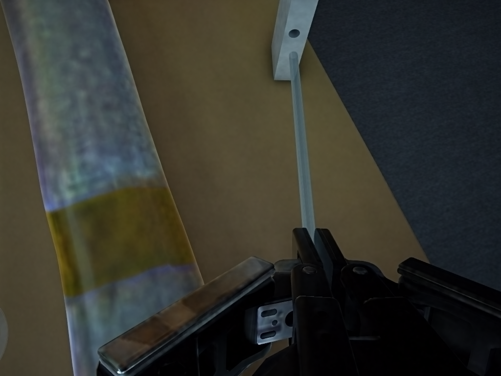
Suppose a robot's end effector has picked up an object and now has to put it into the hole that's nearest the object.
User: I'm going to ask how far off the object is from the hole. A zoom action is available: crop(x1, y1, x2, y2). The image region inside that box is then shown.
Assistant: crop(250, 10, 350, 110)
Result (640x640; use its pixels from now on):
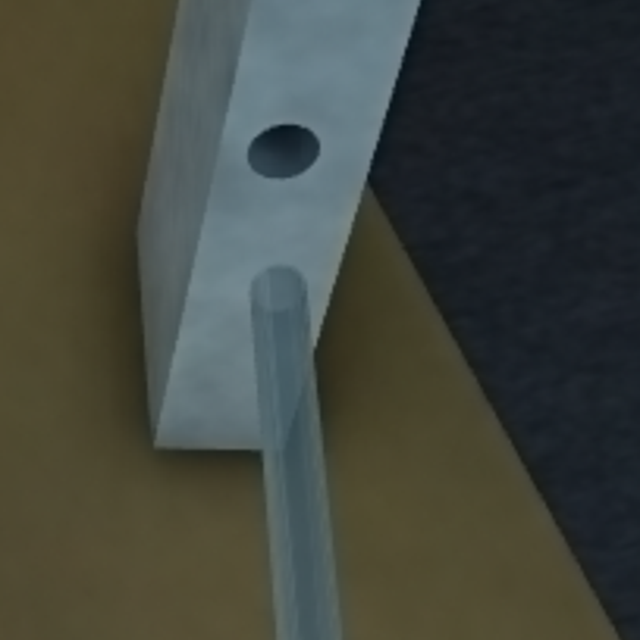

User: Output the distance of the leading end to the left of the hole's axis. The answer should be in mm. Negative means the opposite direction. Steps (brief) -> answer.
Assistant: Leading end at (278, 288), hole at (283, 152)
Gap along the axis ≈ 18.8 mm
Pushed straight in, it lands at (265, 155)
Its miss has a component of 18.6 px to the left
Scale that way ≈ 9.06 px/mm
Offset = 18.6 / 9.06 = 2.1 mm
Answer: +2.1

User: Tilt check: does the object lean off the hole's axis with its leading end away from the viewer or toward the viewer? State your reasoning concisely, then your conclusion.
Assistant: If it were straight, the object would be seen about 49° from end-on
It's seen about 36° from end-on
Its rear end leans 49 - 36 = 13° toward the viewer, so its leading end points away from the viewer
Answer: away

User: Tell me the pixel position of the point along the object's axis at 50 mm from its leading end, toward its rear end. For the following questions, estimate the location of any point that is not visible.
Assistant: (306, 606)

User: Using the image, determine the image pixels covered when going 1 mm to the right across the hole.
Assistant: 9.1

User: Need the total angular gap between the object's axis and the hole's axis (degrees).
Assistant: 13°
